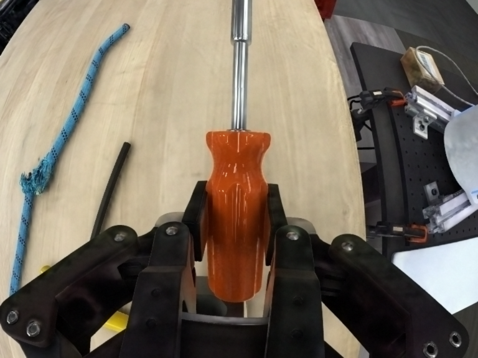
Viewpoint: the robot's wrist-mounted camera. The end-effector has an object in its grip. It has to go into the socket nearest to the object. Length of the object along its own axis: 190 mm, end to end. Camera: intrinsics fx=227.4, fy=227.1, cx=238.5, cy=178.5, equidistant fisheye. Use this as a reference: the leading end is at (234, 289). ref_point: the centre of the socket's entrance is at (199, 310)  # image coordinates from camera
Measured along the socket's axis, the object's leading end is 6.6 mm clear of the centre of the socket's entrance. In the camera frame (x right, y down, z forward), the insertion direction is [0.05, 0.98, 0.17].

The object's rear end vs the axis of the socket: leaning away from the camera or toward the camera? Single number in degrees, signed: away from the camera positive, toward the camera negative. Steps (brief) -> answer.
If it were straight, the object would be seen about 53° from end-on
It's seen about 51° from end-on
Its rear end leans 53 - 51 = 2° toward the camera, so its leading end points away from the camera
Final answer: -2
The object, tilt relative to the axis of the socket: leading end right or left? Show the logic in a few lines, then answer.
Leading end at (234, 289)
50 mm back along its center line: (236, 206)
If it were straight, that would be at (229, 206)
The difference has a component of 7.3 px right
At about 2.05 px/mm, that's 7.3 / 2.05 = 3.6 mm
Its rear end leans asin(3.6 / 50) = 4° that way, so its leading end points left
Final answer: left
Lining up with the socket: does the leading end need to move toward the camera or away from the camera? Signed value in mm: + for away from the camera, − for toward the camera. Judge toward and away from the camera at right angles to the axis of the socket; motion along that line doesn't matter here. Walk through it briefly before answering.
Leading end at (234, 289), socket at (199, 310)
Gap along the axis ≈ 6.6 mm
Pushed straight in, it lands at (235, 297)
Its miss has a component of 8.3 px away from the camera
Scale that way ≈ 1.1 px/mm
Offset = 8.3 / 1.1 = 7.5 mm
Final answer: -7.5
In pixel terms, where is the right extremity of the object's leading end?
(257, 287)
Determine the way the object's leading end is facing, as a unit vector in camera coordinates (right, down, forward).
[-0.02, 0.98, 0.19]
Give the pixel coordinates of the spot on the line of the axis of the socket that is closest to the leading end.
(197, 301)
